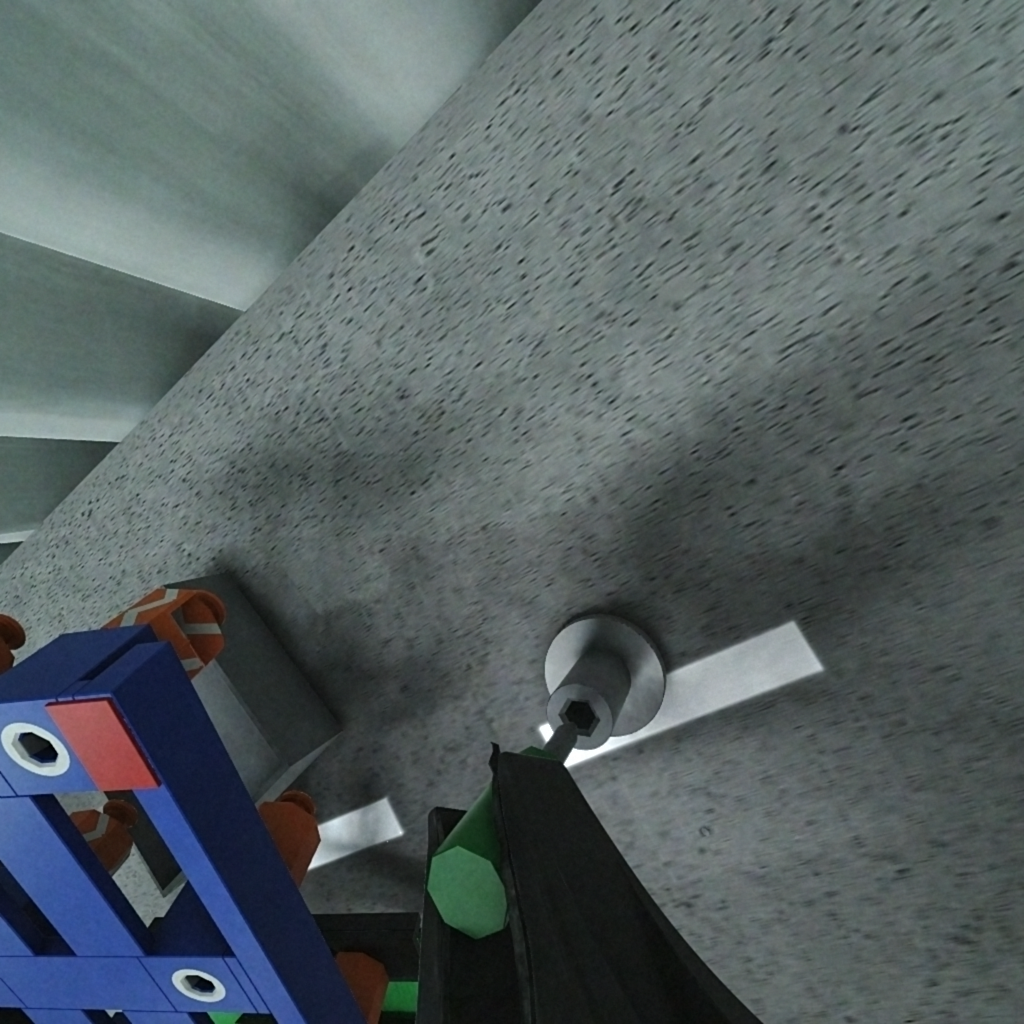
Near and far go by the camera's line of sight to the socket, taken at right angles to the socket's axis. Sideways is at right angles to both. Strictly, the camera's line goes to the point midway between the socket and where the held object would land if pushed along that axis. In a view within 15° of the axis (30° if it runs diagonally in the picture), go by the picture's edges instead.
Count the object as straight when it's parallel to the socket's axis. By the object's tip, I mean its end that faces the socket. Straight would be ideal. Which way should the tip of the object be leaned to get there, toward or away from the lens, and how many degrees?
Toward the lens, 2°
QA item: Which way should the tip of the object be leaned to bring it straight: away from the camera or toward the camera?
The tip should be leaned 2° toward the camera.
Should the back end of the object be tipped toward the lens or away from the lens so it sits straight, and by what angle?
Away from the lens, 2°
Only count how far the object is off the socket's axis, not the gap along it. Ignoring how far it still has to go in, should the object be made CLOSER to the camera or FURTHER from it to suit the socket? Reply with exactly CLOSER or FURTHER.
CLOSER
